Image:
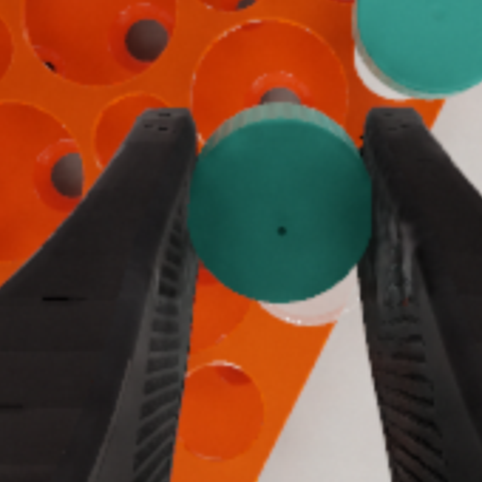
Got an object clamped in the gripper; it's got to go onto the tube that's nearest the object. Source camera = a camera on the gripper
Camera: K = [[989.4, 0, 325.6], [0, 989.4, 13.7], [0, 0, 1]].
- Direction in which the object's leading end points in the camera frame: [-0.07, -0.06, 1.00]
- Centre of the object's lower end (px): (279, 190)

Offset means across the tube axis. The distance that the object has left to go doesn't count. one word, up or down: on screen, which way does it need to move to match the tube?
down

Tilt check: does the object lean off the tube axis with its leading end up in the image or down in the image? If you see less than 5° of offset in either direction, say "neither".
Up

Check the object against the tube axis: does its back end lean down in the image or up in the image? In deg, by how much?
11° down
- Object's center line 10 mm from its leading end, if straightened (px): (275, 193)
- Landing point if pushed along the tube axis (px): (281, 188)

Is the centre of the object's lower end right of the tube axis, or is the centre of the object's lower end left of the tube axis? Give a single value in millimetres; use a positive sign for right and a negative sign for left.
-4
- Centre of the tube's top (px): (309, 256)
